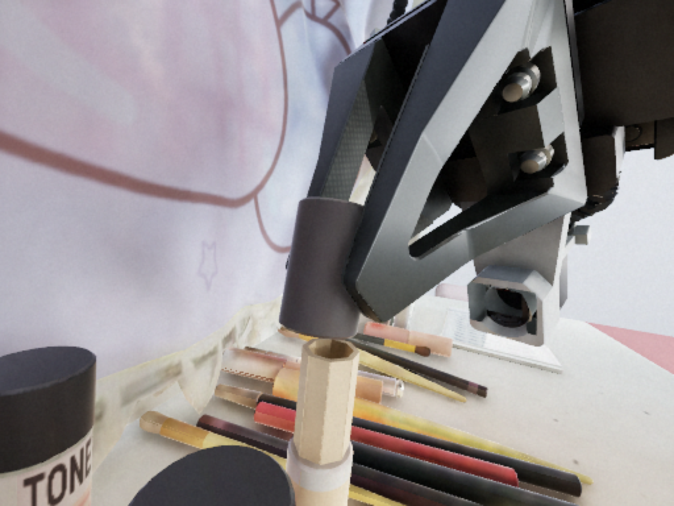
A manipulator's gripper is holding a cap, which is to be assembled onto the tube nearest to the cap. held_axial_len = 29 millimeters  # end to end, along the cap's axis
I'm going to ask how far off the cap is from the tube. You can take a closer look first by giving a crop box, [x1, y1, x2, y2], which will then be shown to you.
[230, 170, 490, 430]
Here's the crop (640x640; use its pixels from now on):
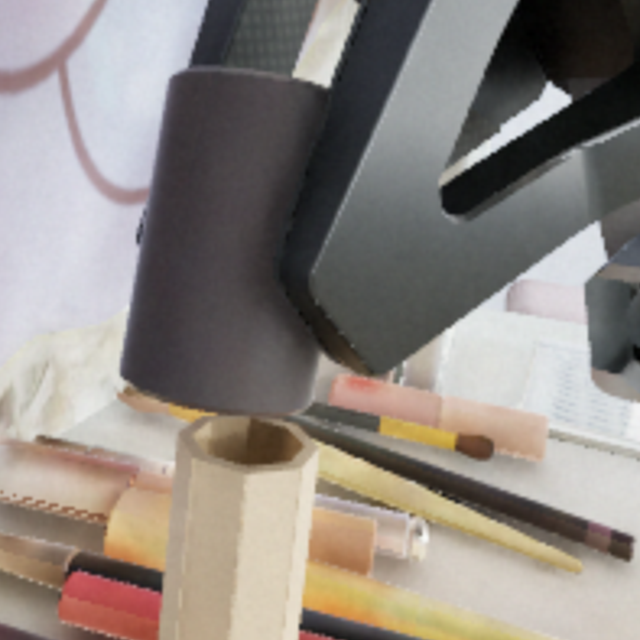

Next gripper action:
Swing the cap's rear end 3° to the left and 8° toward the viewer, pivoting on its leading end. Shift the cap 3.8 mm to the right and 3.4 mm away from the viewer. Then guide it straight on.

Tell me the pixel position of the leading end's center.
[215, 390]

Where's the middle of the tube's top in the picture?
[249, 440]

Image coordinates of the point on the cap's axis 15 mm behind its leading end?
[241, 234]

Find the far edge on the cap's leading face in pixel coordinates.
[219, 370]

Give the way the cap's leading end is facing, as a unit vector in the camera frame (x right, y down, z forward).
[-0.16, 0.99, -0.03]

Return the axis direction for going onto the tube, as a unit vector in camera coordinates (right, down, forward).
[-0.11, 0.99, 0.10]

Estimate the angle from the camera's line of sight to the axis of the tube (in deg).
66

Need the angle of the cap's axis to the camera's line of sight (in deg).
77

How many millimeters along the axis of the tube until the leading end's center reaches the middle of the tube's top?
6.1 mm

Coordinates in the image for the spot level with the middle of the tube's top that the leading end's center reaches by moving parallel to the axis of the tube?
[209, 451]

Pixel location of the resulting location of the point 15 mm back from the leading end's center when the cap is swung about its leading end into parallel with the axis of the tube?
[231, 234]
